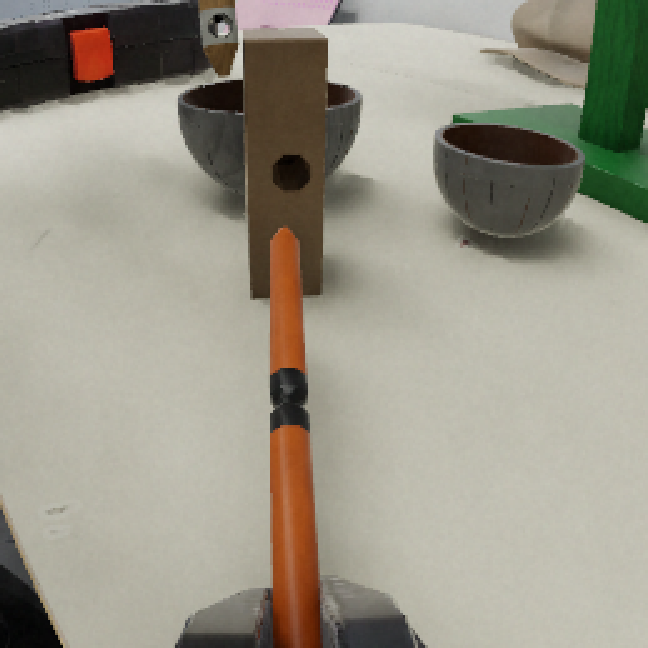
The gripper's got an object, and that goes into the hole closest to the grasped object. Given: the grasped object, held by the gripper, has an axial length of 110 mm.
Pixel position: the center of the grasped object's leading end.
(284, 231)
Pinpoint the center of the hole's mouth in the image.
(291, 173)
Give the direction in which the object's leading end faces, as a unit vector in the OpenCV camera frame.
[-0.05, -0.65, 0.76]
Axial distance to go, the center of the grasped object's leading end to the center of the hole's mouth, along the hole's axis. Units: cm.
2.7 cm
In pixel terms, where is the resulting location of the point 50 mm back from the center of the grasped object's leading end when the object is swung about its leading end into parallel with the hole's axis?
(309, 355)
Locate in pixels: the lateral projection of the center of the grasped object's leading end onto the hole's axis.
(302, 210)
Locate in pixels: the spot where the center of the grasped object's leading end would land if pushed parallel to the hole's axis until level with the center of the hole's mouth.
(276, 191)
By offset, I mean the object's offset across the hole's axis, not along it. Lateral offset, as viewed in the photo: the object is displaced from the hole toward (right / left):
Left
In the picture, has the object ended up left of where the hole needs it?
Yes
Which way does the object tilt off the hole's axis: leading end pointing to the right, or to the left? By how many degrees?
Right, 6 degrees
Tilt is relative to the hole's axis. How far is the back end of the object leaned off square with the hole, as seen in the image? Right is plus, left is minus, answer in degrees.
-6°
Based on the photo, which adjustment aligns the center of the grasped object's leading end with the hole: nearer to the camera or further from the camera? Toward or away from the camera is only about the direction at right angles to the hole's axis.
Nearer
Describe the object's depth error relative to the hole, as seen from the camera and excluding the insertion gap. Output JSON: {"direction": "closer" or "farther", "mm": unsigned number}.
{"direction": "farther", "mm": 4}
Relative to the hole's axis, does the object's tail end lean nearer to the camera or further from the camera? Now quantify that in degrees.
Further, 7 degrees
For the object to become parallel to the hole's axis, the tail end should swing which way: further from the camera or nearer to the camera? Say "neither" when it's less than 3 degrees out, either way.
Nearer
